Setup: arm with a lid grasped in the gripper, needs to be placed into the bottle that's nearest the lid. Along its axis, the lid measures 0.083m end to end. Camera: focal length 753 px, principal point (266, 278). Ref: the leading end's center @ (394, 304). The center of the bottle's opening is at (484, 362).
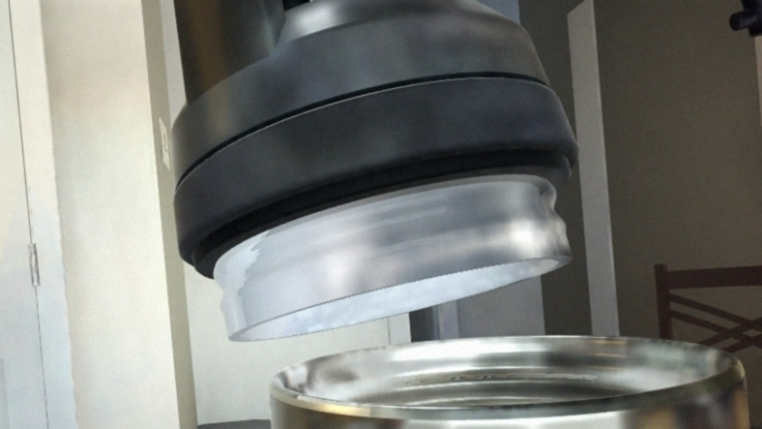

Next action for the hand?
Tilt the lid's back end 9.5° to the right and 8.1° toward the viewer, pivoting on its leading end. Shift the lid 15 mm to the right and 19 mm toward the viewer. Then slide it straight in.
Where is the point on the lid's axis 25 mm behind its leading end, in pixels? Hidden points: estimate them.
(365, 184)
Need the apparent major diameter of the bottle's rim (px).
450
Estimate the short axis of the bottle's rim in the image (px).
67
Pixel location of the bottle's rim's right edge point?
(713, 350)
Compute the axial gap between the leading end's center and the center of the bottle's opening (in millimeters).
10
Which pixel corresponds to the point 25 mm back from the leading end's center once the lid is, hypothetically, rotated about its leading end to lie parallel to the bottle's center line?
(384, 178)
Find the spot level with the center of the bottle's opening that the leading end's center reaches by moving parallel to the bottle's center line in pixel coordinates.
(398, 352)
